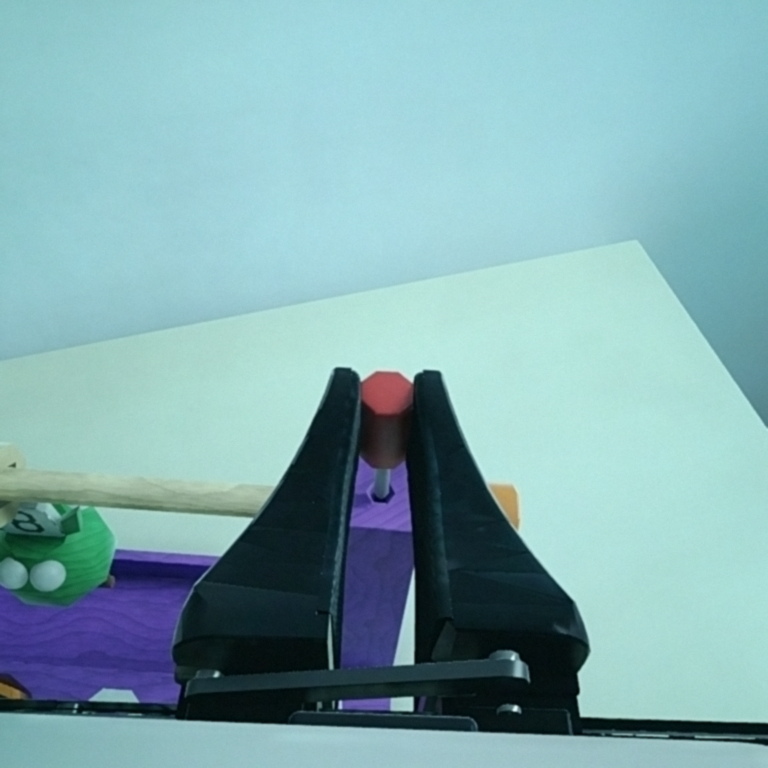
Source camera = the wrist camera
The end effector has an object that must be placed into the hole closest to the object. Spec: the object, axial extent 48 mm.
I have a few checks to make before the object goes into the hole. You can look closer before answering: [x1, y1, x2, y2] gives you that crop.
[300, 420, 420, 540]
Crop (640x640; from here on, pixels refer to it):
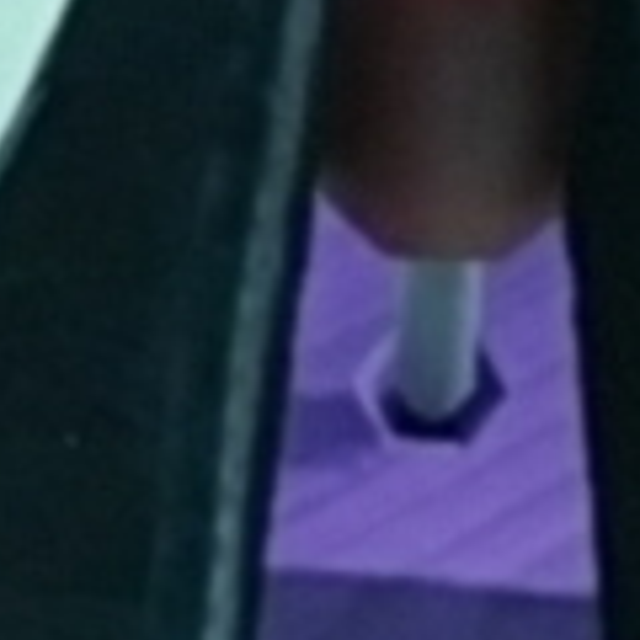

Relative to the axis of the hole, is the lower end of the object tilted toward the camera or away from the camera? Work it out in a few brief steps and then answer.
If it were straight, the object would be seen about 26° from end-on
It's seen about 29° from end-on
Its tail end leans 29 - 26 = 3° away from the camera, so its lower end points toward the camera
So: Toward

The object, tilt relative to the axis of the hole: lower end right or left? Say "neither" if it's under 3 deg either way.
neither

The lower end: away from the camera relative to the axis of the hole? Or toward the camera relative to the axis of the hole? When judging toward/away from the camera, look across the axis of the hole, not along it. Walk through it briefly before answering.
Lower end at x=432, y=403, hole at x=428, y=386
Gap along the axis ≈ 1.7 mm
Pushed straight in, it lands at x=431, y=417
Its miss has a component of 30.5 px toward the camera
Scale that way ≈ 17.31 px/mm
Offset = 30.5 / 17.31 = 1.8 mm
So: Toward

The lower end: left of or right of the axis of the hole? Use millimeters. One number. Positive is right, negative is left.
0.3

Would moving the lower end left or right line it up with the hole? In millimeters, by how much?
0.3 mm left
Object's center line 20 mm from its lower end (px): x=444, y=198
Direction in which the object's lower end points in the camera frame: [-0.03, 0.62, 0.79]
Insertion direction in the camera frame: [-0.04, 0.57, 0.82]
